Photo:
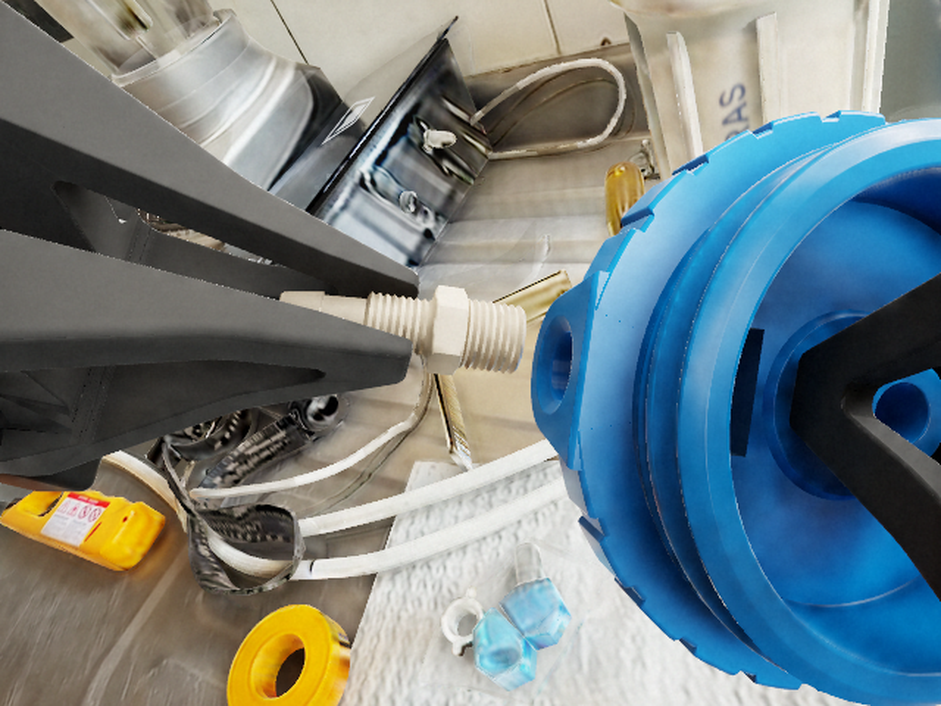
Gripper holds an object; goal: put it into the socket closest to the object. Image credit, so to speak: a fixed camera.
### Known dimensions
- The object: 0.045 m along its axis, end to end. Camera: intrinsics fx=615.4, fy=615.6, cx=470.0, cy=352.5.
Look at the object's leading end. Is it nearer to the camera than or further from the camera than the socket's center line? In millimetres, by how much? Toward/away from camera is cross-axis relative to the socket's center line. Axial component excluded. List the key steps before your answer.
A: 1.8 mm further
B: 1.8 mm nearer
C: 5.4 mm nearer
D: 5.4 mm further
Leading end at (517, 340), socket at (553, 364)
Gap along the axis ≈ 7.2 mm
Pushed straight in, it lands at (553, 345)
Its miss has a component of 3.1 px further from the camera
Scale that way ≈ 1.69 px/mm
Offset = 3.1 / 1.69 = 1.8 mm
Final answer: A
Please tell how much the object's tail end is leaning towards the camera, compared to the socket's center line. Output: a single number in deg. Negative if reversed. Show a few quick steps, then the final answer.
If it were straight, the object would be seen about 74° from end-on
It's seen about 77° from end-on
Its tail end leans 77 - 74 = 3° further from the camera, so its leading end points nearer to the camera
Final answer: -3
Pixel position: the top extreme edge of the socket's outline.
(559, 320)
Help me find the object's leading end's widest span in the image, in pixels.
69 px
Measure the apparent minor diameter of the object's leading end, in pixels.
15 px
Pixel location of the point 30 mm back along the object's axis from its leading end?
(360, 319)
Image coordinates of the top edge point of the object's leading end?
(522, 305)
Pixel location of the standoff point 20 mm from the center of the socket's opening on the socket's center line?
(451, 350)
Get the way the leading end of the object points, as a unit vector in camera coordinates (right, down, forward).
[0.98, 0.13, 0.15]
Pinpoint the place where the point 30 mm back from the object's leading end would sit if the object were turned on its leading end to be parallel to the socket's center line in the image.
(360, 317)
